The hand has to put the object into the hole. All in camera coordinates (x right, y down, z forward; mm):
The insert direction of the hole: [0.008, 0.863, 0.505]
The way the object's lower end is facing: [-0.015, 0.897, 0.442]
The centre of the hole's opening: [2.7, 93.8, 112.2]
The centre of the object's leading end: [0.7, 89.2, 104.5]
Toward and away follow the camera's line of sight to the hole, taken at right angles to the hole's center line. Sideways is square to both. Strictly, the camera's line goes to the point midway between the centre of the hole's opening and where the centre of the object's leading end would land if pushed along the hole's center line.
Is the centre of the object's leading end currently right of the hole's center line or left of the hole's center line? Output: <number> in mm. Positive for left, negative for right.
1.9
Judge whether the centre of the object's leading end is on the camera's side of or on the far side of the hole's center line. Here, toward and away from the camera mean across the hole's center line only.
camera's side
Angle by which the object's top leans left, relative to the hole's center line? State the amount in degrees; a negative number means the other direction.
-1
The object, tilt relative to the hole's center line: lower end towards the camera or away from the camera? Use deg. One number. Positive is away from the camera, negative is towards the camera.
-4
